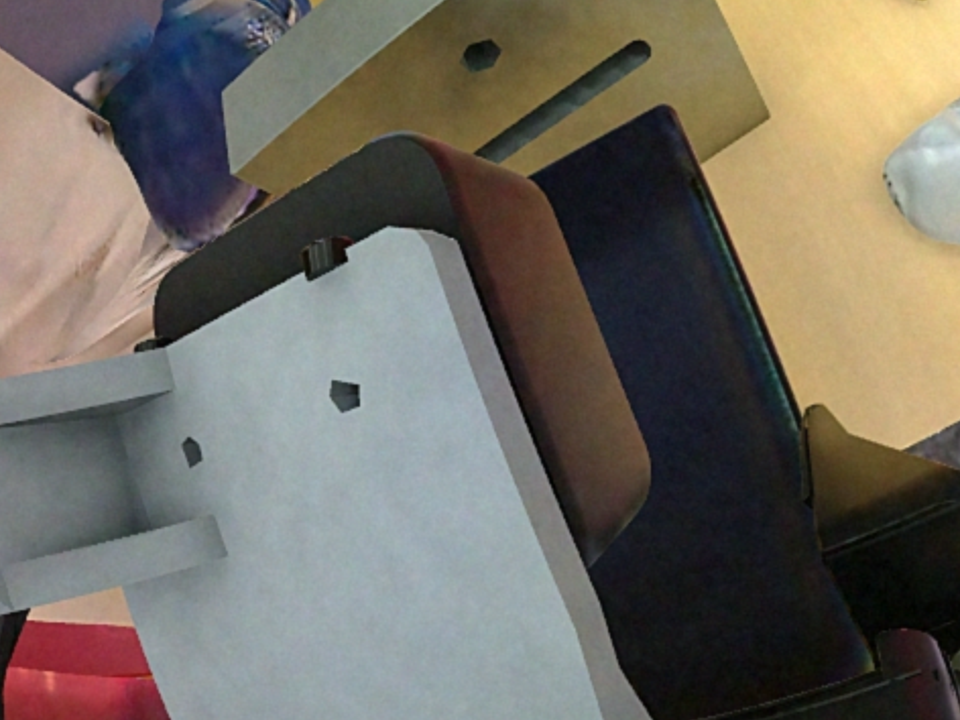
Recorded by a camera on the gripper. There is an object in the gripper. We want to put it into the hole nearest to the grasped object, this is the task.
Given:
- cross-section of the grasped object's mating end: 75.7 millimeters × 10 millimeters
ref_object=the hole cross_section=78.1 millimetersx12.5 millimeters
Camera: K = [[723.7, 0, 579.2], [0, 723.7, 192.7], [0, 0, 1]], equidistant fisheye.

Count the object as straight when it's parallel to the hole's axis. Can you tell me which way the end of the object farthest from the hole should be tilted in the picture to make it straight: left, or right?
Right
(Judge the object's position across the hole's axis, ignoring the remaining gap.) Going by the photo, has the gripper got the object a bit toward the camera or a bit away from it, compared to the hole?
A bit away from the camera, 2.0 mm.
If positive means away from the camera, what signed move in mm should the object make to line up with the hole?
-2.0 mm
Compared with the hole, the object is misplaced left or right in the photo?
Left
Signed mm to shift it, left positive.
-2.0 mm
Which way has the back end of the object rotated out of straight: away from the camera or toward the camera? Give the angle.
Toward the camera, 9°
